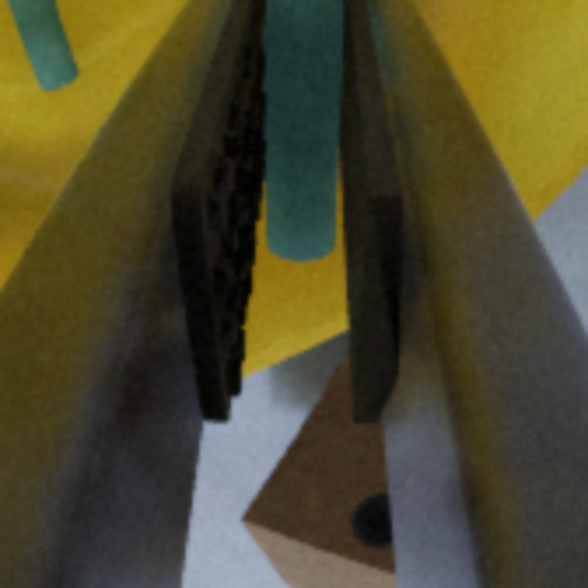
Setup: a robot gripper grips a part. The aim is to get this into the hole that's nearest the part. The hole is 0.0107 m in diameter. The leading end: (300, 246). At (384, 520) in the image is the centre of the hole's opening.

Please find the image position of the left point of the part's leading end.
(266, 248)

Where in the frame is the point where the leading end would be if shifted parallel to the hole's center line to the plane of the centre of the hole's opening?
(382, 500)

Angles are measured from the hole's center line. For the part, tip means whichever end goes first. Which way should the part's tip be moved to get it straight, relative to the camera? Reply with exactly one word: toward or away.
away

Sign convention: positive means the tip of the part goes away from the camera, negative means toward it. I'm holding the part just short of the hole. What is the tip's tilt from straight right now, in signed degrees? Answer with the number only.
-8.6

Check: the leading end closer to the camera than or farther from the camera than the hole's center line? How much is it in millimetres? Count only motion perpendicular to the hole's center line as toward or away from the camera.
5 mm farther

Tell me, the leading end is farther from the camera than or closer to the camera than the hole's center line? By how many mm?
5 mm farther

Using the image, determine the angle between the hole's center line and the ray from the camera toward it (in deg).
27.7
